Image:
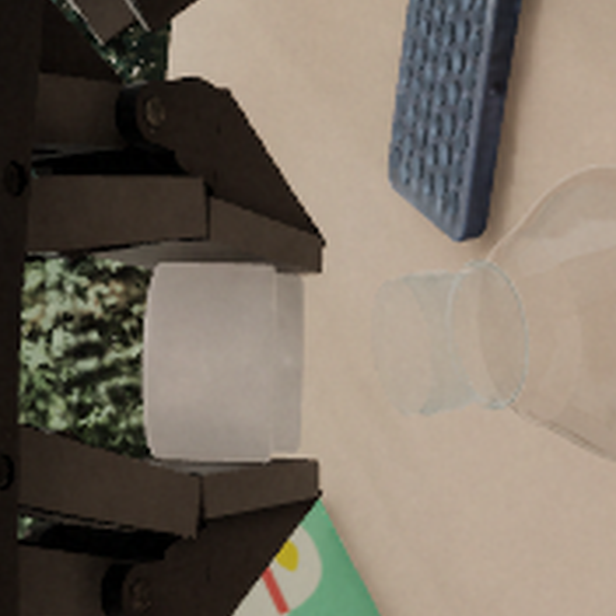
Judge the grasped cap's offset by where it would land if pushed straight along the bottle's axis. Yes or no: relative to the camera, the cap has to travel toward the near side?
No

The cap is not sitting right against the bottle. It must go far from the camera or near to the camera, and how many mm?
Far from the camera, by 8.0 mm.

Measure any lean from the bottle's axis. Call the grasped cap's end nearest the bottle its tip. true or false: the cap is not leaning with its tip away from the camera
true

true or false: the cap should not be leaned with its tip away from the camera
false

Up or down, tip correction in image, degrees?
Up 10°

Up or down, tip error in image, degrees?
Down 10°

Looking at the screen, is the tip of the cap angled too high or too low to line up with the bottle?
Too low
